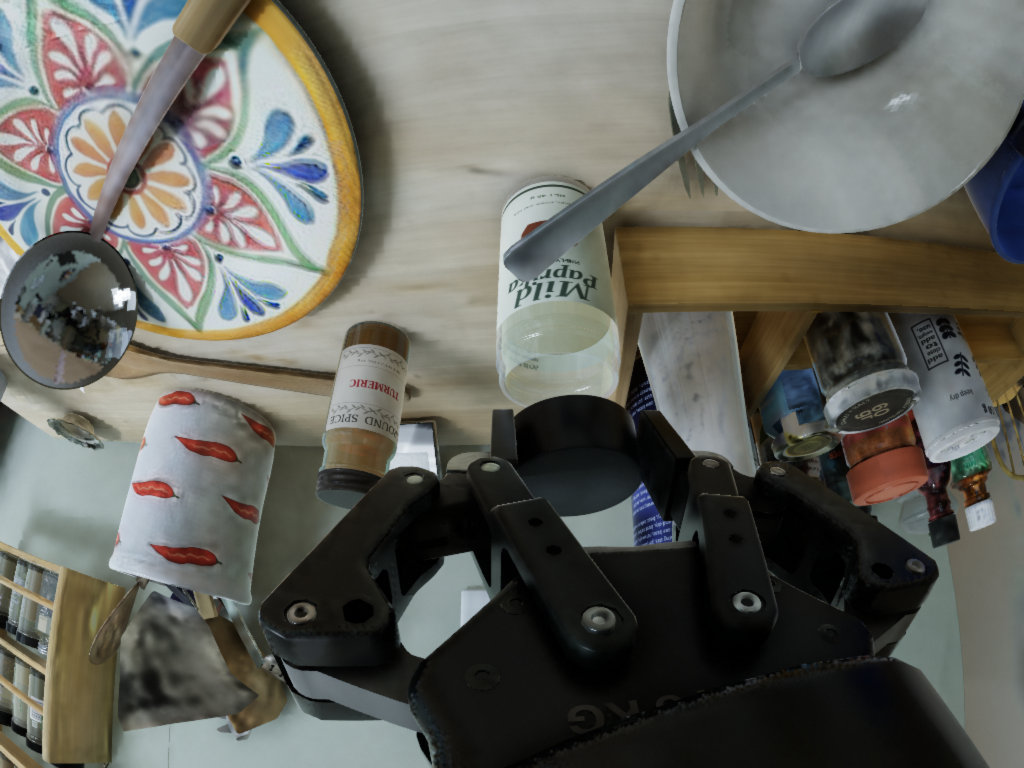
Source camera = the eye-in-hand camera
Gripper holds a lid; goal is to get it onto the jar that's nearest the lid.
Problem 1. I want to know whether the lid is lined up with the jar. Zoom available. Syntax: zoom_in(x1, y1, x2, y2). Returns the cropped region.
zoom_in(470, 320, 680, 530)
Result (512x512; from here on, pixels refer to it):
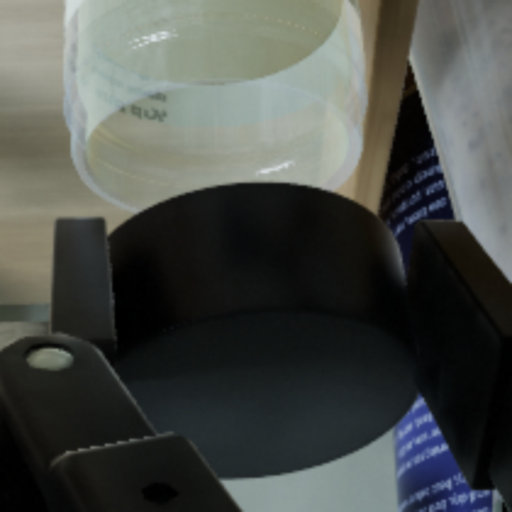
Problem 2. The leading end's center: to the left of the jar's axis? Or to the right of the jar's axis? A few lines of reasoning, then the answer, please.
Leading end at (242, 285), jar at (217, 158)
Gap along the axis ≈ 15.7 mm
Pushed straight on, it lands at (238, 195)
Its miss has a component of 18.9 px to the right
Scale that way ≈ 6.5 px/mm
Offset = 18.9 / 6.5 = 2.9 mm
Answer: Right
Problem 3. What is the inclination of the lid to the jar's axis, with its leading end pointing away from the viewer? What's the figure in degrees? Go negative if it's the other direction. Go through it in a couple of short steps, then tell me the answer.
If it were straight, the lid would be seen about 66° from end-on
It's seen about 55° from end-on
Its back end leans 66 - 55 = 11° toward the viewer, so its leading end points away from the viewer
Answer: +11
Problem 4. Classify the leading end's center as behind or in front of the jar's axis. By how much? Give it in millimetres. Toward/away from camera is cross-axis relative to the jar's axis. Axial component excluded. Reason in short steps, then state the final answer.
Leading end at (242, 285), jar at (217, 158)
Gap along the axis ≈ 15.7 mm
Pushed straight on, it lands at (238, 195)
Its miss has a component of 37.0 px away from the viewer
Scale that way ≈ 3.18 px/mm
Offset = 37.0 / 3.18 = 11.6 mm
Answer: 11.6 mm behind
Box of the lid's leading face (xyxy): [80, 180, 400, 370]
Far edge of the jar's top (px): (221, 225)
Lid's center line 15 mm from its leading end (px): (251, 369)
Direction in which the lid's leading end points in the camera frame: [-0.02, -0.74, 0.67]
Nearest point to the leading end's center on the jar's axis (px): (221, 253)
